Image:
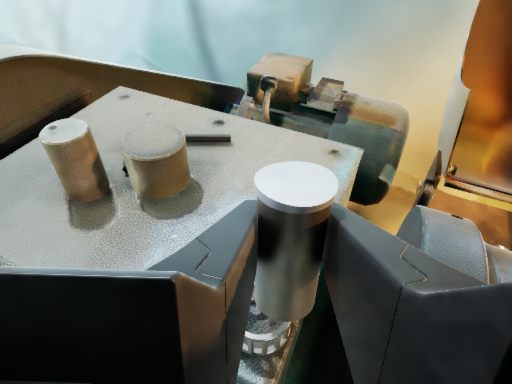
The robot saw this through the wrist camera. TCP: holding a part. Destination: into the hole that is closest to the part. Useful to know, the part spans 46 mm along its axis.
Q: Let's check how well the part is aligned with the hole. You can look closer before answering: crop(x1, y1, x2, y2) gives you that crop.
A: crop(110, 94, 400, 384)
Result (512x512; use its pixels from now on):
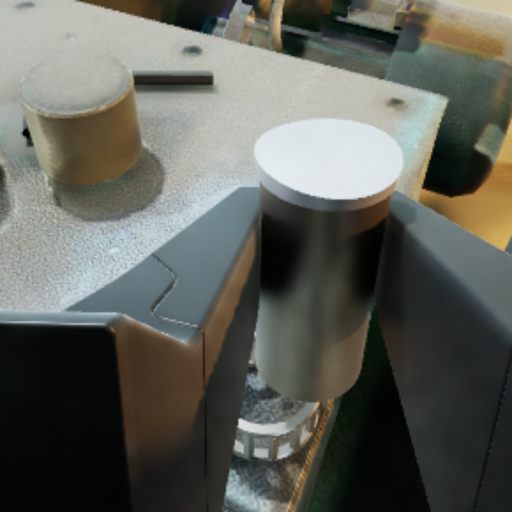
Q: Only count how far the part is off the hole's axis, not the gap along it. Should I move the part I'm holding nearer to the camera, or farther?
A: I should move it farther.
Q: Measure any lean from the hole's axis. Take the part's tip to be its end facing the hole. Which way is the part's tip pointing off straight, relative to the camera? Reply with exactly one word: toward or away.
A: toward
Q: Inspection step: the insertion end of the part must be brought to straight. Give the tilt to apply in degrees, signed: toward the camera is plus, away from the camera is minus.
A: -9.2°
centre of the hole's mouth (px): [264, 377]
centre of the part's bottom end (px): [307, 358]
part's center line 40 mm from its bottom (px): [325, 184]
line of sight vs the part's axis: 39.6°
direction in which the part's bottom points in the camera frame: [-0.02, 0.83, 0.56]
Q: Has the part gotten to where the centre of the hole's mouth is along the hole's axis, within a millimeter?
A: no
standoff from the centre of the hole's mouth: 15.9 mm
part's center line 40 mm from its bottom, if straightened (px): [327, 212]
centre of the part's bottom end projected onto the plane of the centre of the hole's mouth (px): [302, 399]
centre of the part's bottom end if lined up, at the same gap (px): [266, 335]
